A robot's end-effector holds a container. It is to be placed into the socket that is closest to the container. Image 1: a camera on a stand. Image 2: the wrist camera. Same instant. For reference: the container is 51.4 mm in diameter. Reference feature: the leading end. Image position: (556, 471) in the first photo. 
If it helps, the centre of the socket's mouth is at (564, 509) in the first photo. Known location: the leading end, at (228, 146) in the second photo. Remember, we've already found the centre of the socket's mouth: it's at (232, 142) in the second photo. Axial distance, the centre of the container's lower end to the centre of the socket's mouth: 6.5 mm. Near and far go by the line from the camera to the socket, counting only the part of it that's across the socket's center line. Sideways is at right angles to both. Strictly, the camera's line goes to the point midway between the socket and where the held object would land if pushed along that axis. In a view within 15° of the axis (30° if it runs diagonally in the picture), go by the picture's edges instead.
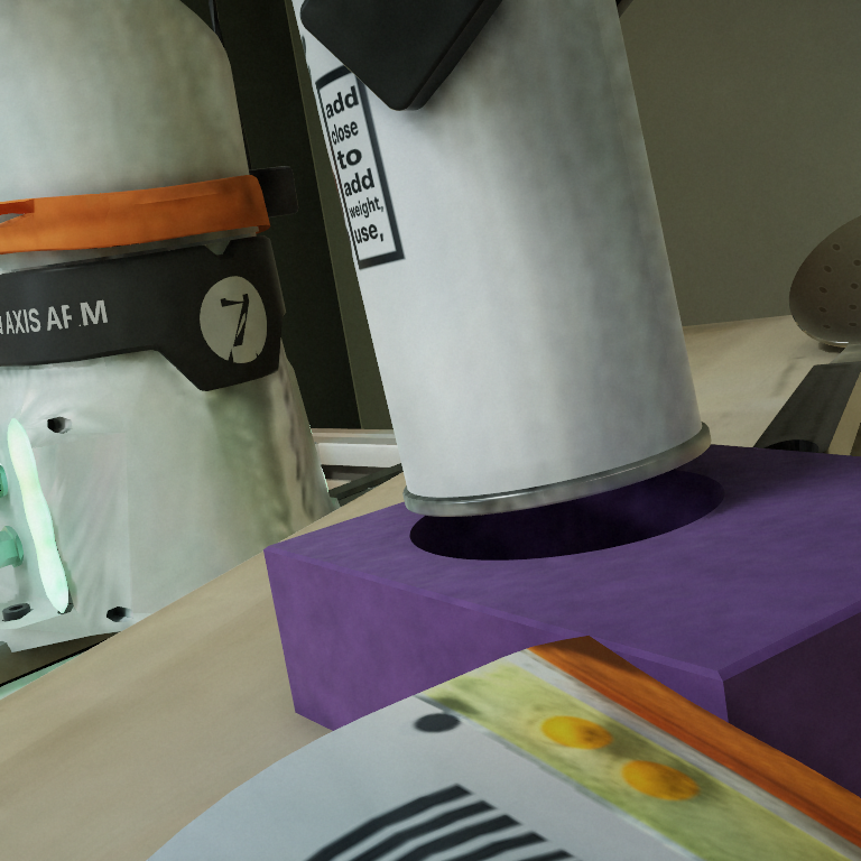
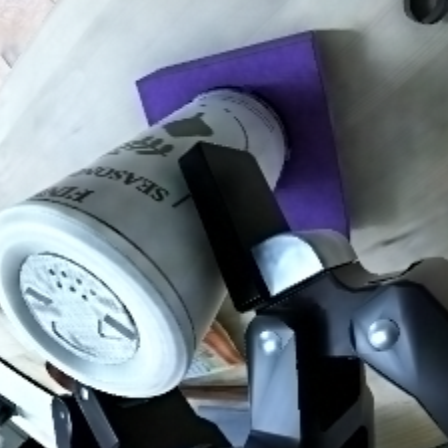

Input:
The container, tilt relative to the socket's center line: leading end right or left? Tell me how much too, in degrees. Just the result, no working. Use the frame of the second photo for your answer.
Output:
right, 4°

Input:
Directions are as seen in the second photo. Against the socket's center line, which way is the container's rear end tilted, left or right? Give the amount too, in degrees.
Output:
left, 4°

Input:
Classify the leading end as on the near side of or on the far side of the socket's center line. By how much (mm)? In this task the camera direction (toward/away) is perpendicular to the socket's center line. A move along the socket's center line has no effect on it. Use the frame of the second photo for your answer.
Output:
near side, 1 mm

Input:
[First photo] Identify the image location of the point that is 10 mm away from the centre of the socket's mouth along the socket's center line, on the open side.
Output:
(555, 451)

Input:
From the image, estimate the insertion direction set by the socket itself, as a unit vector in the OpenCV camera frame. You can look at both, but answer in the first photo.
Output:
[0.16, 0.97, 0.18]

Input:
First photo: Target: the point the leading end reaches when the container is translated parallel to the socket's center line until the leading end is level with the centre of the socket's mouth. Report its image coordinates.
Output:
(562, 508)

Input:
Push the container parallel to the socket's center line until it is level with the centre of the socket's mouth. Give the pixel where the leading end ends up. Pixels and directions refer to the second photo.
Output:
(232, 141)

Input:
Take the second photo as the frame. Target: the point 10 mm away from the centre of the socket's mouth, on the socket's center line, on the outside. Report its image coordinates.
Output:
(226, 151)

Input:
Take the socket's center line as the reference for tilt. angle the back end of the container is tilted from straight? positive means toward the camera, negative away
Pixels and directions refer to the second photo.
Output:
+2°

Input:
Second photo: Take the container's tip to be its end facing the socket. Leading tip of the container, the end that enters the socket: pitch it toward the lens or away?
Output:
Toward the lens

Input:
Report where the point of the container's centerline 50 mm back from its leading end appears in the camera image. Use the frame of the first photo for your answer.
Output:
(490, 172)

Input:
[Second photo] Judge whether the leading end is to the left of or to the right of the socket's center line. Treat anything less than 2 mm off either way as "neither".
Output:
neither

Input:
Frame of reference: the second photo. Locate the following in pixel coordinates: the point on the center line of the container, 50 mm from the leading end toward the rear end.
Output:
(184, 197)
